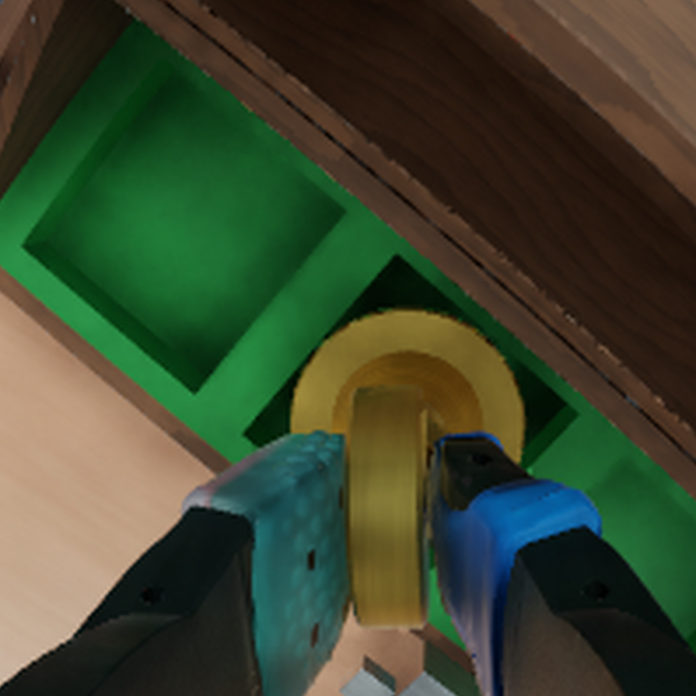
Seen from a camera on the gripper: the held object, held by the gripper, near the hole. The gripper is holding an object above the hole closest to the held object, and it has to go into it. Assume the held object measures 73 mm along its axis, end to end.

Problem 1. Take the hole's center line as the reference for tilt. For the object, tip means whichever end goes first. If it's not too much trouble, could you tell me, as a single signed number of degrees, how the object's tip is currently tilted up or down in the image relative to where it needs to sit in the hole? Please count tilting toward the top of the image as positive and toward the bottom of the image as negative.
-5°

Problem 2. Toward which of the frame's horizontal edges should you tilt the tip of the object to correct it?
Toward the top edge
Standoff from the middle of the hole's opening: 2 mm
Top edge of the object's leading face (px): (408, 306)
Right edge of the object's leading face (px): (522, 421)
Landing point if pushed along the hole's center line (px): (408, 417)

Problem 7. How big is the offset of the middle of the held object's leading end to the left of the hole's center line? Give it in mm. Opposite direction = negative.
0
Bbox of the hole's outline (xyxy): [240, 251, 581, 582]
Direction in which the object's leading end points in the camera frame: [0.03, -0.19, 0.98]
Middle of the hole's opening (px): (409, 424)

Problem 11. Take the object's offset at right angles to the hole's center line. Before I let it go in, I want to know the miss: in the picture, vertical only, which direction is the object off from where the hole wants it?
Up

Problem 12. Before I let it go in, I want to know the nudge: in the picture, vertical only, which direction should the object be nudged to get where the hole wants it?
Down
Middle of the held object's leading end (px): (408, 420)
